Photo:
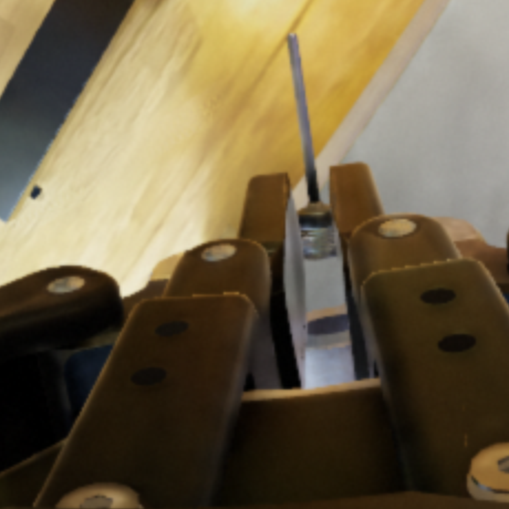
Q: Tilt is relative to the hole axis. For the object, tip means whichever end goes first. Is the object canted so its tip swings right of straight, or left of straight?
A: Left
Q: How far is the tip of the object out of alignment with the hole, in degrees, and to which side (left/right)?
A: 2 degrees, left
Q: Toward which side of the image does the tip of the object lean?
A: Left
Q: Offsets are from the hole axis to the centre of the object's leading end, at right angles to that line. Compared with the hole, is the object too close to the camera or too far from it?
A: Too far
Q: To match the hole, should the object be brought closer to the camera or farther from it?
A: Closer
